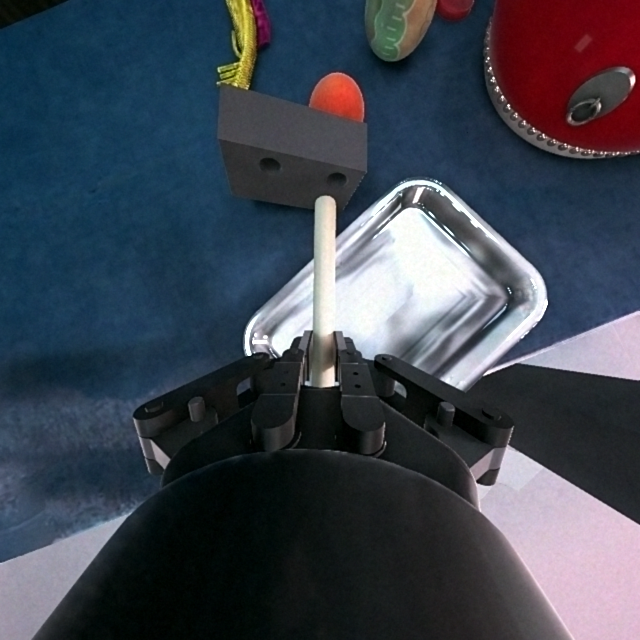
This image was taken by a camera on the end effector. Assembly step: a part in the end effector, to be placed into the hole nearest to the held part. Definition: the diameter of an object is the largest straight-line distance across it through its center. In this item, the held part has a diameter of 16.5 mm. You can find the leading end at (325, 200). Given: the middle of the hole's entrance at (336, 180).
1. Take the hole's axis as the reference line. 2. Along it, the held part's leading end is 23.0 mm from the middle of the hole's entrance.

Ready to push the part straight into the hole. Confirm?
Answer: Not yet. Move the part 8.9 mm right and 7.8 mm farther from the camera. Then push it straight in.

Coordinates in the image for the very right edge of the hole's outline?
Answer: (346, 180)

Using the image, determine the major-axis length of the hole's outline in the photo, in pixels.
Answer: 21 px

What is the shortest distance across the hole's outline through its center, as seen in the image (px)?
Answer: 15 px

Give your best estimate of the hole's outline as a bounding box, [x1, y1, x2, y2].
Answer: [326, 172, 346, 187]

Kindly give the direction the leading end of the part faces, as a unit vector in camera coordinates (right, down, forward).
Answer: [0.02, -0.99, 0.10]

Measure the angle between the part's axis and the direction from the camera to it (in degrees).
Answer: 55.0°

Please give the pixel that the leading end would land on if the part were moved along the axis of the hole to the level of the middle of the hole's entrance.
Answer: (325, 173)

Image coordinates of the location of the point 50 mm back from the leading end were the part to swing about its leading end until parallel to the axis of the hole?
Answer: (324, 260)

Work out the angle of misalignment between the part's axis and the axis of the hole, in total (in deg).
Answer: 1.4°
